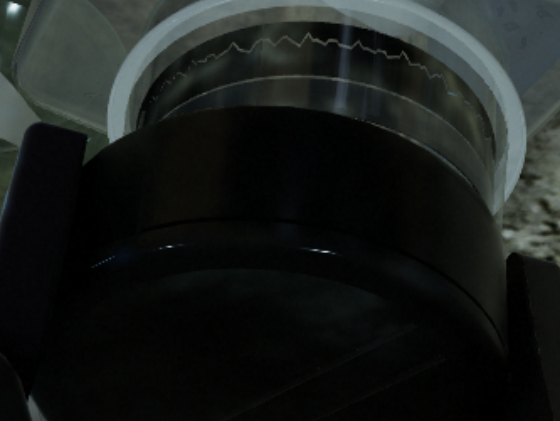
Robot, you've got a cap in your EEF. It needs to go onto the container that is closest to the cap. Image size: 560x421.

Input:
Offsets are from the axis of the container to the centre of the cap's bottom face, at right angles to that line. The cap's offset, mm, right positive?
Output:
-3.1 mm
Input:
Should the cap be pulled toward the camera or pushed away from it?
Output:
pushed
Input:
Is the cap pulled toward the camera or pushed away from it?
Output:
pulled
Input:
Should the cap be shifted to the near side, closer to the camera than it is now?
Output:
No
